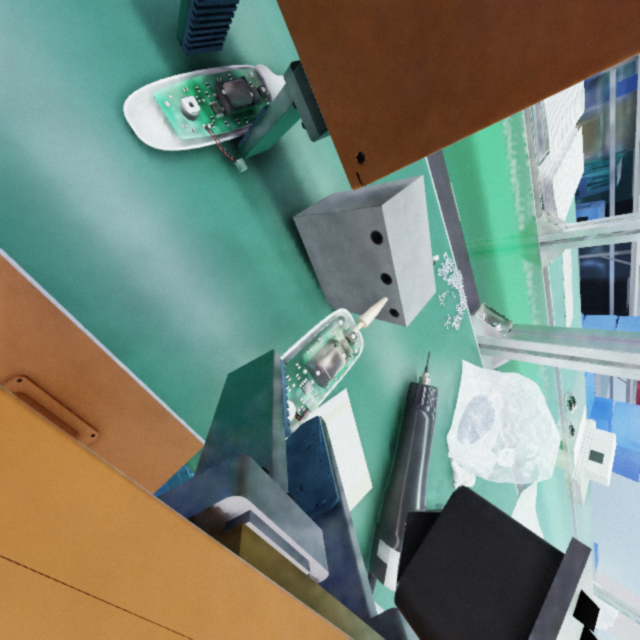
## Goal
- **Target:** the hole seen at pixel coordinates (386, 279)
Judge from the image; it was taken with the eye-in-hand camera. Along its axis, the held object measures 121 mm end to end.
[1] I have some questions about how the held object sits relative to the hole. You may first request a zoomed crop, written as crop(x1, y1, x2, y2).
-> crop(340, 240, 440, 340)
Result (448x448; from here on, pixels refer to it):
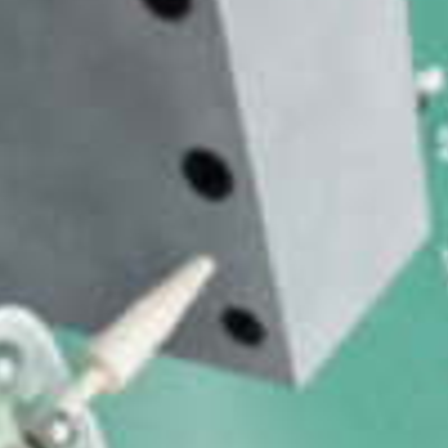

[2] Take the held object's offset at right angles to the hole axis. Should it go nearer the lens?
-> Yes

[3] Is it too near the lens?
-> No

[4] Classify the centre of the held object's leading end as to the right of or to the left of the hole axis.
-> right

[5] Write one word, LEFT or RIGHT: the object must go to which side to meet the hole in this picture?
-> LEFT

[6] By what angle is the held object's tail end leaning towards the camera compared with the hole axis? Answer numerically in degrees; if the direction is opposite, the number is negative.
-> 0.6
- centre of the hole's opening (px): [207, 174]
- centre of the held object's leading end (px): [204, 263]
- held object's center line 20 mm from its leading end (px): [119, 351]
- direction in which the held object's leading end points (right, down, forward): [0.66, -0.61, 0.44]
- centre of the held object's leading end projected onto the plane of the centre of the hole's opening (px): [233, 233]
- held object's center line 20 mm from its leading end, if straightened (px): [119, 352]
